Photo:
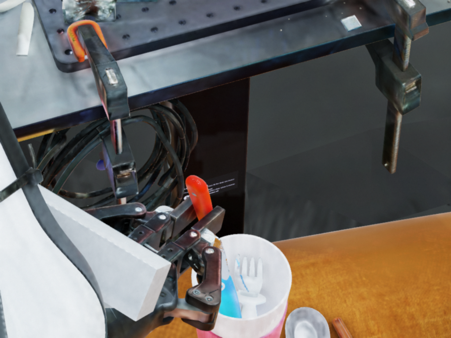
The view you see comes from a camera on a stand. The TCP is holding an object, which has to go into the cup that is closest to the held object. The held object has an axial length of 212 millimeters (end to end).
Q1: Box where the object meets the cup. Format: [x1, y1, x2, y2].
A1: [120, 128, 330, 338]
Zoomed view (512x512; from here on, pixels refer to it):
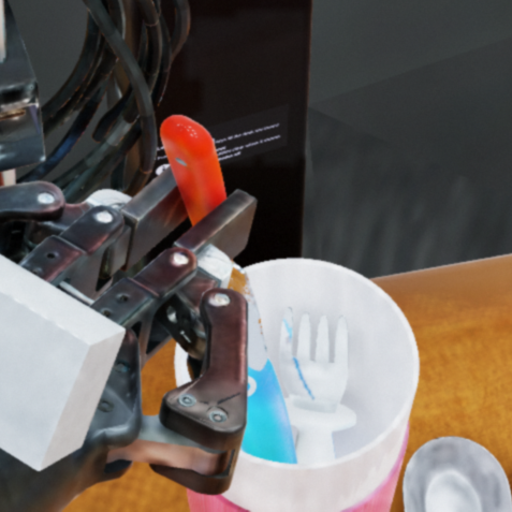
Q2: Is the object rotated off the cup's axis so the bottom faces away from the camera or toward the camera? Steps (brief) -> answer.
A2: Bottom at (253, 368)
50 mm back along its center line: (239, 319)
If it were straight, that would be at (254, 294)
The difference has a component of 23.8 px toward the camera
At about 2.45 px/mm, that's 23.8 / 2.45 = 9.7 mm
Its tail end leans asin(9.7 / 50) = 11° that way, so its bottom points away from the camera
So: away
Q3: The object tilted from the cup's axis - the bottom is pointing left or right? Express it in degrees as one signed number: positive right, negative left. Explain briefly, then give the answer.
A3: Bottom at (253, 368)
50 mm back along its center line: (239, 319)
If it were straight, that would be at (254, 294)
The difference has a component of 14.9 px left
At about 2.88 px/mm, that's 14.9 / 2.88 = 5.2 mm
Its tail end leans asin(5.2 / 50) = 6° that way, so its bottom points right
So: 6
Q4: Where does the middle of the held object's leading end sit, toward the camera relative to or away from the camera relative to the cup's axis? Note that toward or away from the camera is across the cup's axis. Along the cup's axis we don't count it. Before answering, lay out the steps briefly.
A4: Bottom at (253, 368), cup at (297, 361)
Gap along the axis ≈ 2.7 mm
Pushed straight in, it lands at (253, 372)
Its miss has a component of 12.0 px toward the camera
Scale that way ≈ 2.37 px/mm
Offset = 12.0 / 2.37 = 5.1 mm
So: toward
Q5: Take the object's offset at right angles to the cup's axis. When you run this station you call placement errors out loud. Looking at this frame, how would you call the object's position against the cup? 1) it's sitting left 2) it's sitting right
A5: 1
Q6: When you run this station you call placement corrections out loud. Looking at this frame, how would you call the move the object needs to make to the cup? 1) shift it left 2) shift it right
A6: 2
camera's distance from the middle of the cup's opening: 103.7 cm
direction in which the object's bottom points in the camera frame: [0.10, 0.42, 0.90]
